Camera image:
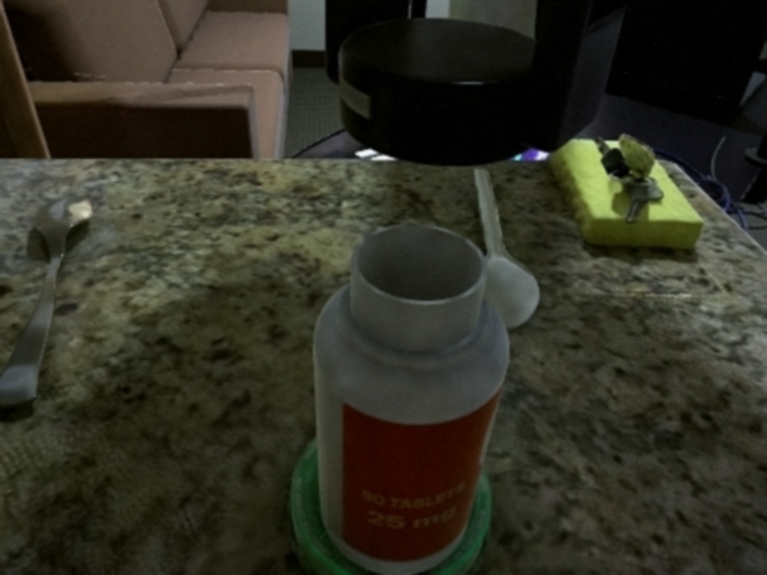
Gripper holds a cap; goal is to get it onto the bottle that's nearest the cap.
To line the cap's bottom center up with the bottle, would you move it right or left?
Left
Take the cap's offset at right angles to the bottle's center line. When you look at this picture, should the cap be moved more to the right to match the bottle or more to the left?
left
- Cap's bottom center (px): (440, 120)
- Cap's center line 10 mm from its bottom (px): (445, 70)
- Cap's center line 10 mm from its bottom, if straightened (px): (445, 69)
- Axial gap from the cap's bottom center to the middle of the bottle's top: 32.9 mm
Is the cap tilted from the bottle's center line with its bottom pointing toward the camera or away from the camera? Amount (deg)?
1.1° away
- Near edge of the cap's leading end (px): (435, 167)
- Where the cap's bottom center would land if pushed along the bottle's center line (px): (425, 253)
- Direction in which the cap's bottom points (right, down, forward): [-0.03, 0.77, 0.64]
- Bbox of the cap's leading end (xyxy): [340, 83, 541, 168]
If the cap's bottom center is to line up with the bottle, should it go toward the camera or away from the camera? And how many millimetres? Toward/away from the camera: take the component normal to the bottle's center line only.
2.9 mm toward
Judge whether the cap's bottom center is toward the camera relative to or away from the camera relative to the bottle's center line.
Away
